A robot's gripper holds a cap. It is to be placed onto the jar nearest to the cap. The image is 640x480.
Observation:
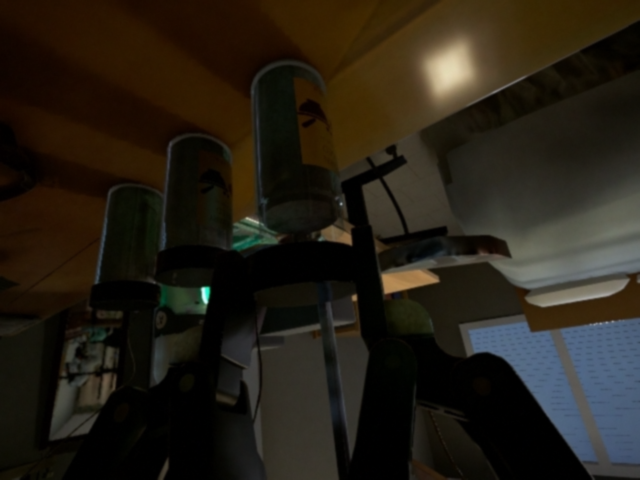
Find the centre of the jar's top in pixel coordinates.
[301, 219]

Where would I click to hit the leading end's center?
[301, 261]

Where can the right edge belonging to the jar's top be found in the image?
[339, 215]

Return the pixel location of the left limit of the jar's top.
[261, 222]

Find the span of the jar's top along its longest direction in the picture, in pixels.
77

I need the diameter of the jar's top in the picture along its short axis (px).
34

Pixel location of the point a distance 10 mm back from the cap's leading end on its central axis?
[303, 287]

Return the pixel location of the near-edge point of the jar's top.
[299, 199]

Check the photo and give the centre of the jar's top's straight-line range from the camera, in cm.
14.8 cm

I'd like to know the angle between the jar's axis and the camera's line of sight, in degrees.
64

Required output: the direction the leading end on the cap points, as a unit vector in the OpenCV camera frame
[-0.11, -0.93, 0.35]

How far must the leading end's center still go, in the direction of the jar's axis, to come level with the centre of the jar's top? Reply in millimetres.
28.0 mm

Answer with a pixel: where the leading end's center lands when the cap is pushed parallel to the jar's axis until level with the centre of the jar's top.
[295, 197]

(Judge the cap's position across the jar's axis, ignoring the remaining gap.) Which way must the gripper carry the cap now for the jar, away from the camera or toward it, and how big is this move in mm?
Away from the camera, 21.1 mm.

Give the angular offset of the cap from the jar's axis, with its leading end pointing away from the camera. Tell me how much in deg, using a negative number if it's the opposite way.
-1

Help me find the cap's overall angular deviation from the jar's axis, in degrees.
1
